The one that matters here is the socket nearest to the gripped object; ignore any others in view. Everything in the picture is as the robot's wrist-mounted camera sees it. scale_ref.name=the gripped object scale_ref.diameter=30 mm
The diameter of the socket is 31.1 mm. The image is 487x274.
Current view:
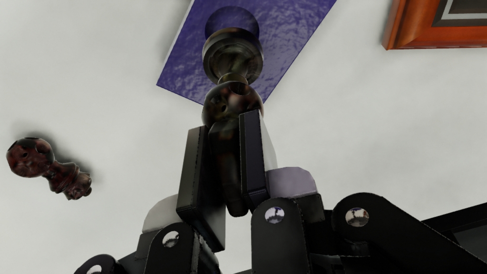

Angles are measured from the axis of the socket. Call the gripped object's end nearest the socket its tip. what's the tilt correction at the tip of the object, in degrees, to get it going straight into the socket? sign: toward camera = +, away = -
-5.2°

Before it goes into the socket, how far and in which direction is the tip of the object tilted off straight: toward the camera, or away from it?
5.2° toward the camera

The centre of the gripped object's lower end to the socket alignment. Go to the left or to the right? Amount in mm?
0 mm

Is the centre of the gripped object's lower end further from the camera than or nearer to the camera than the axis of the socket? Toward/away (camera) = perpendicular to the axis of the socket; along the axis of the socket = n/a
Nearer

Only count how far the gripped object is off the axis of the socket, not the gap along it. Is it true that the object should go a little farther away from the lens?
Yes

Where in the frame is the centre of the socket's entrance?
(232, 33)

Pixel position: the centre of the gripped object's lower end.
(232, 54)

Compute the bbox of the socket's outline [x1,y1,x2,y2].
[204, 5, 259, 58]

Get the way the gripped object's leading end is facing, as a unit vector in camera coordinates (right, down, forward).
[-0.03, -0.70, 0.71]

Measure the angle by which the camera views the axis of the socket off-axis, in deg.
22.2°

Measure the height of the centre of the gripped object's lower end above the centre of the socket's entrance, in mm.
31 mm

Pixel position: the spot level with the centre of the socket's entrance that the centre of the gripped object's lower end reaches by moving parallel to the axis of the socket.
(232, 30)
